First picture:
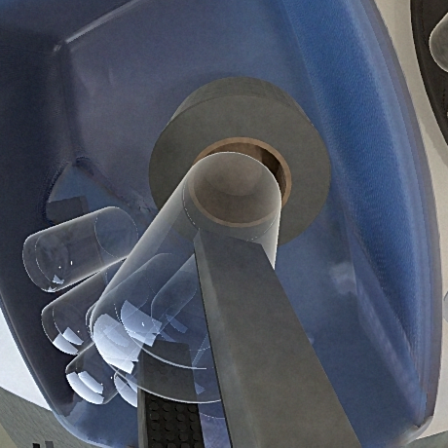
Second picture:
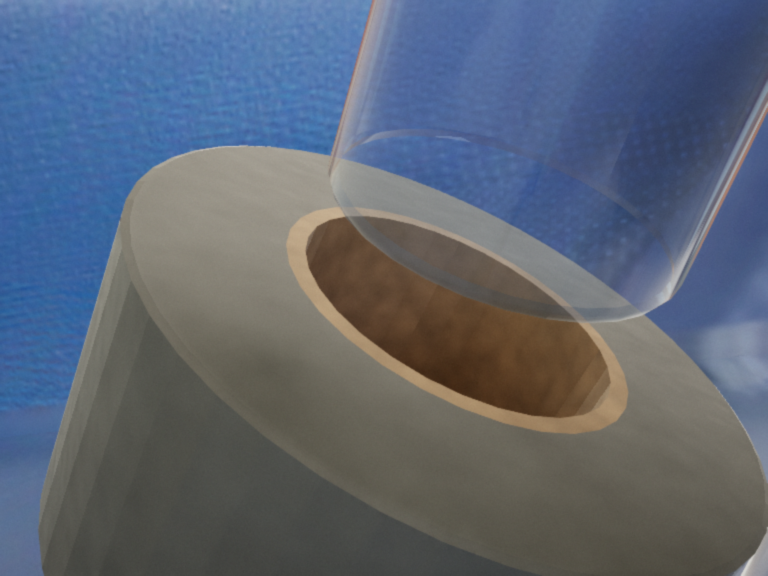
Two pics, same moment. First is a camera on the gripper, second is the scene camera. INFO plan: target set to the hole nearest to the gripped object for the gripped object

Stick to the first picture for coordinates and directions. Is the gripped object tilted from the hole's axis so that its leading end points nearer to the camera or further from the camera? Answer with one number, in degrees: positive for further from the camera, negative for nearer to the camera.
+9
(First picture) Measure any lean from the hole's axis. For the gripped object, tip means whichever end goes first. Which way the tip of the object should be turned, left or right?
It should be turned to the left.
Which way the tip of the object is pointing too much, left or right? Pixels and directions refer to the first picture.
It points too much to the right.
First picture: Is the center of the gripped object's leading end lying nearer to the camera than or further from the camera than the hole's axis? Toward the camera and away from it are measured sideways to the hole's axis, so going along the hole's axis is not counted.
Nearer
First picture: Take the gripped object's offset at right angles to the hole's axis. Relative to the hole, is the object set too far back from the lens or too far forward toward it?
Too far forward toward the lens, 2.0 mm.
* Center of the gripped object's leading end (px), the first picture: [230, 200]
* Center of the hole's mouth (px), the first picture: [239, 186]
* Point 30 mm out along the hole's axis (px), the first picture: [239, 211]
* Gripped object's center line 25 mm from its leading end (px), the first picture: [223, 218]
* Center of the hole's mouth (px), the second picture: [461, 303]
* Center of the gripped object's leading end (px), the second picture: [502, 214]
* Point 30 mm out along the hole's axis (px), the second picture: [535, 166]
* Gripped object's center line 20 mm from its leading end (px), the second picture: [543, 106]
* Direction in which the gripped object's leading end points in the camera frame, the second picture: [-0.24, 0.81, 0.54]
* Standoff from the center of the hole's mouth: 21.3 mm
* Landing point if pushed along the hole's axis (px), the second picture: [449, 311]
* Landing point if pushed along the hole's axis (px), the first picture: [231, 183]
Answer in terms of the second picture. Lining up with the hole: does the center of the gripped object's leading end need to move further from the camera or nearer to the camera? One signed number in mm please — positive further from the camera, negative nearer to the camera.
+6.1
